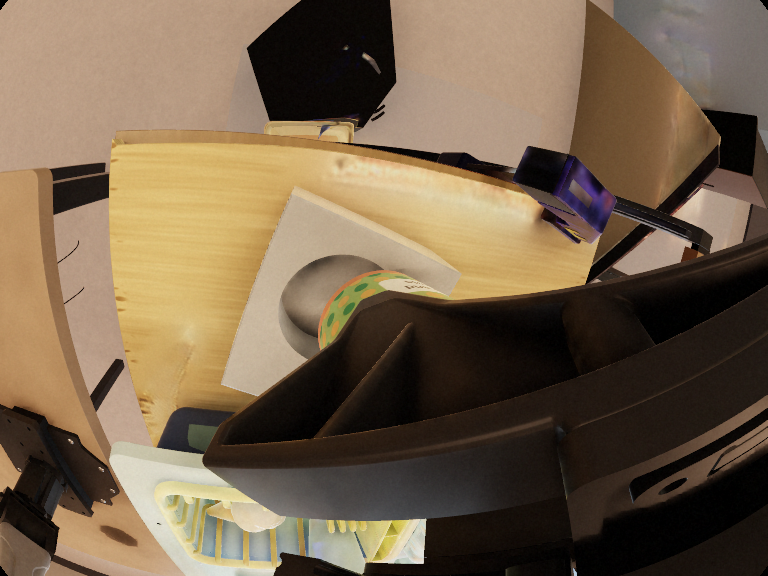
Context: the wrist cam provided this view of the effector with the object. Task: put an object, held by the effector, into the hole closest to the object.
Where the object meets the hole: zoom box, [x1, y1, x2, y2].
[220, 150, 510, 440]
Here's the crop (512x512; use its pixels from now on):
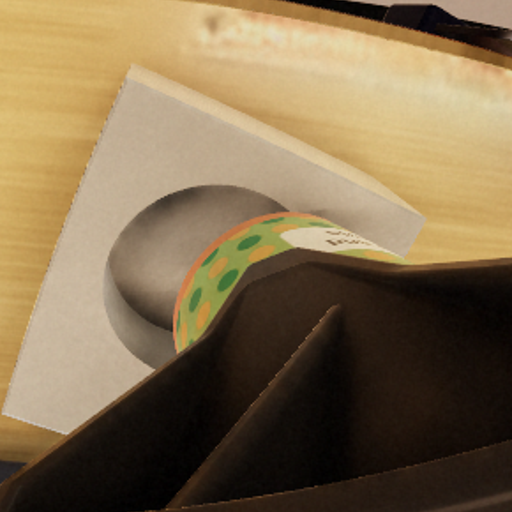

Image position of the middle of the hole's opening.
(213, 291)

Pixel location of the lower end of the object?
(280, 318)

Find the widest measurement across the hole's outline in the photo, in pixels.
218

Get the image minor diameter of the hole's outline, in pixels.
194

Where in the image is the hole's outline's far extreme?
(245, 374)

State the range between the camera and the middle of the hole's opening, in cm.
16.6 cm

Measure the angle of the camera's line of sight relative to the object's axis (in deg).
30.4

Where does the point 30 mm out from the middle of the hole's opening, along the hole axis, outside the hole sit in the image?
(227, 346)

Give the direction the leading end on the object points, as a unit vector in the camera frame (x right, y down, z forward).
[-0.35, -0.26, 0.90]

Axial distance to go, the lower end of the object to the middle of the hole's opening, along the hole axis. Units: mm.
12.0 mm

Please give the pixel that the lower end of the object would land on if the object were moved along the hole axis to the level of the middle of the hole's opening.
(271, 298)

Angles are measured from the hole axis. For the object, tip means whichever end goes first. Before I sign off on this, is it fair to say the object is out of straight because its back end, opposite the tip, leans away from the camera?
No

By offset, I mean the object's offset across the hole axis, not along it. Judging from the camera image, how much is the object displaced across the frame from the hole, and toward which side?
15.3 mm toward the right

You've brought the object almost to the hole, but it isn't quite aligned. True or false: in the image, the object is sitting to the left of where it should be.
False

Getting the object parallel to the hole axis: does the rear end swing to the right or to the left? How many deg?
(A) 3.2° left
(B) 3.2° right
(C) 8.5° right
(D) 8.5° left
D

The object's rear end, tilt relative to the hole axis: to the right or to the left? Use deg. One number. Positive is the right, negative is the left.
8.5

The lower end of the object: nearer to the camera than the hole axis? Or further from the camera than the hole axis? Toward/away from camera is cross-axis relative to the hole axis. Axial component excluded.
Further

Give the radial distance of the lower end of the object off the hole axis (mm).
17.7
